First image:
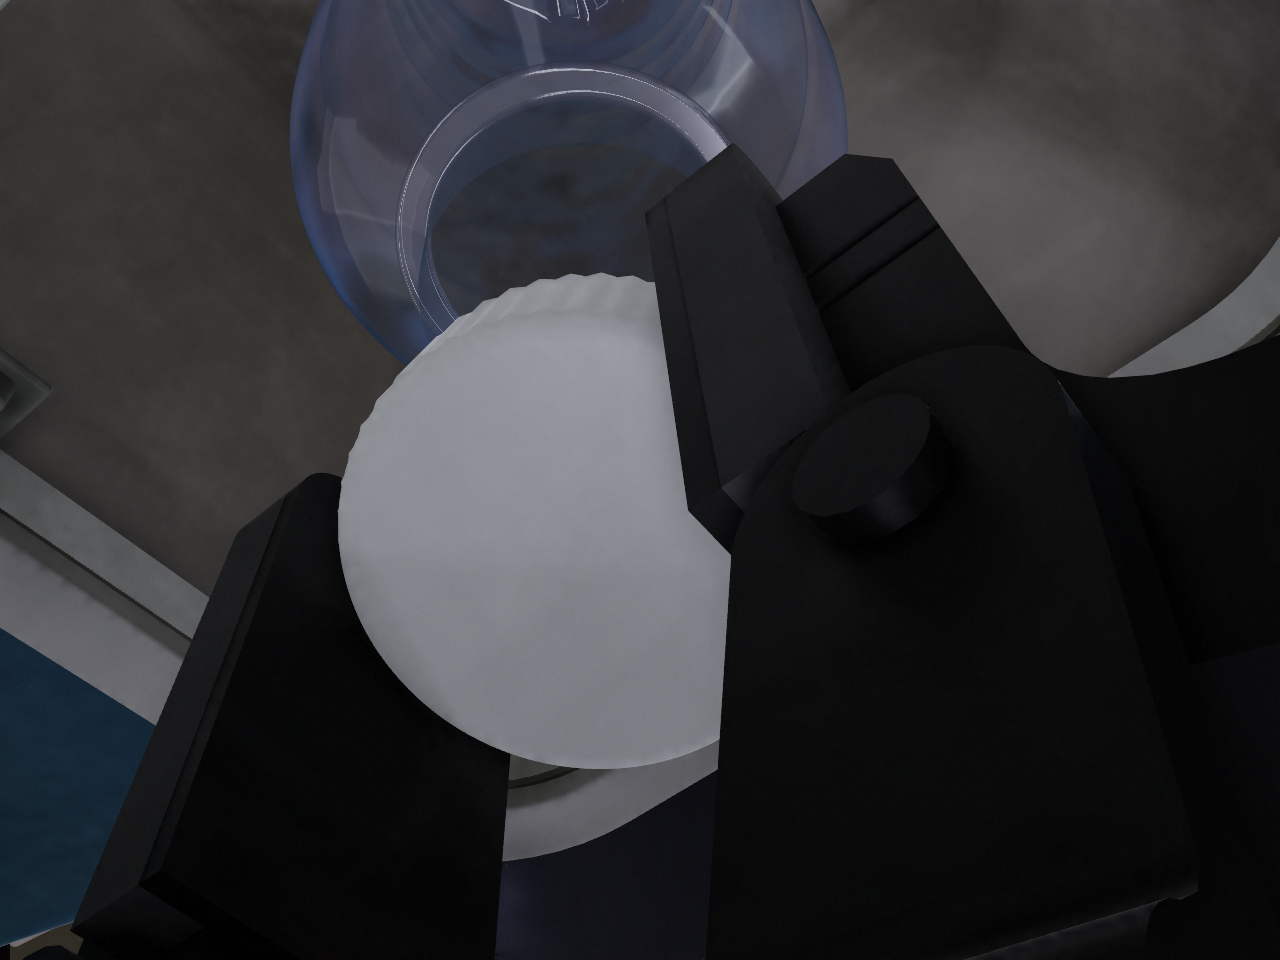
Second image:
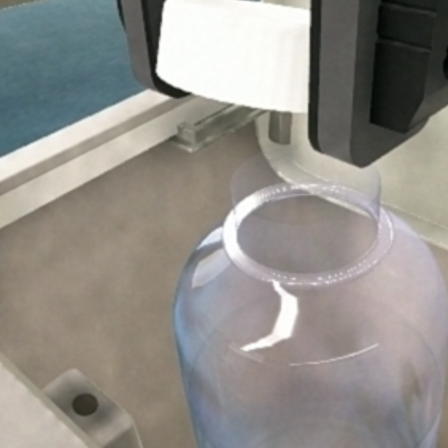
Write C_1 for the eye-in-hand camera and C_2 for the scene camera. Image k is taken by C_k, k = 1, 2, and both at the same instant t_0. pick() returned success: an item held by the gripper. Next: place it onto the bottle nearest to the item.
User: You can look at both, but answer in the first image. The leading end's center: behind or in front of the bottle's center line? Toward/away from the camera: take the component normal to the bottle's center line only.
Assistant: Behind
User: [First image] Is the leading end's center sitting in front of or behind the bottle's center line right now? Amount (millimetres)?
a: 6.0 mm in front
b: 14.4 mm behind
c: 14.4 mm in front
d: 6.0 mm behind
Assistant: d
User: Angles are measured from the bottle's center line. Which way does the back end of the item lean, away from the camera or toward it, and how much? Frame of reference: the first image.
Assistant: Toward the camera, 15 degrees.
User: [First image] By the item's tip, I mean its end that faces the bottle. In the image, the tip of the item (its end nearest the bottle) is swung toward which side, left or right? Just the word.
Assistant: right
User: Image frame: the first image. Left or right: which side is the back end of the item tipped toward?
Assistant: Left
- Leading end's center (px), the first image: [603, 497]
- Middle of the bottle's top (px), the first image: [578, 246]
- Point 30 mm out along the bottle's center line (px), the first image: [595, 441]
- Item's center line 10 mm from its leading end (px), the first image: [579, 556]
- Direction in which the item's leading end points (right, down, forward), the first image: [0.12, -0.35, 0.93]
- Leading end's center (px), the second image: [262, 86]
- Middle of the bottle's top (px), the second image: [306, 225]
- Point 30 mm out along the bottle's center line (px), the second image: [299, 67]
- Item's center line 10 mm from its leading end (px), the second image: [272, 17]
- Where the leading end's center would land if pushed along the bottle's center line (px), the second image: [274, 233]
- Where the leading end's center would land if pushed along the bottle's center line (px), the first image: [586, 309]
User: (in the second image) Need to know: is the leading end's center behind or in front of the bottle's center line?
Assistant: In front
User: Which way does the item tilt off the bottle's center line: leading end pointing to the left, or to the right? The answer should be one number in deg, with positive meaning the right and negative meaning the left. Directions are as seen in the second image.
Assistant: -13
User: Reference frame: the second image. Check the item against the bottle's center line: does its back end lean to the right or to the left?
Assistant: Right
